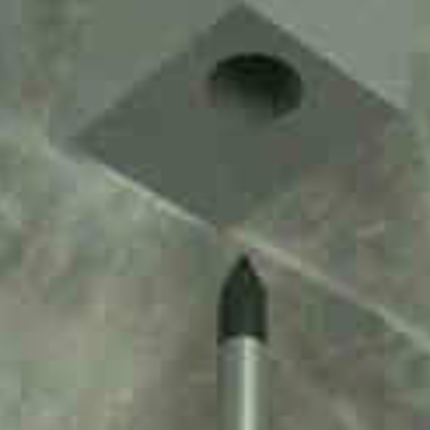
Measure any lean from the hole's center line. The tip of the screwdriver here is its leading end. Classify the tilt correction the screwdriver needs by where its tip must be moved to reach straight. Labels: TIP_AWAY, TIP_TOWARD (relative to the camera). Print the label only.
TIP_TOWARD
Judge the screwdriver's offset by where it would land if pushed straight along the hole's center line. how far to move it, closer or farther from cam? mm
closer, 6.7 mm
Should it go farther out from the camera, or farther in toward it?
Farther in toward the camera, 6.7 mm.
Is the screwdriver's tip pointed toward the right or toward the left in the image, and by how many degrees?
Toward the left, 4°
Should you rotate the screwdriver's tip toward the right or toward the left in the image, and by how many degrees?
Toward the right, 4°
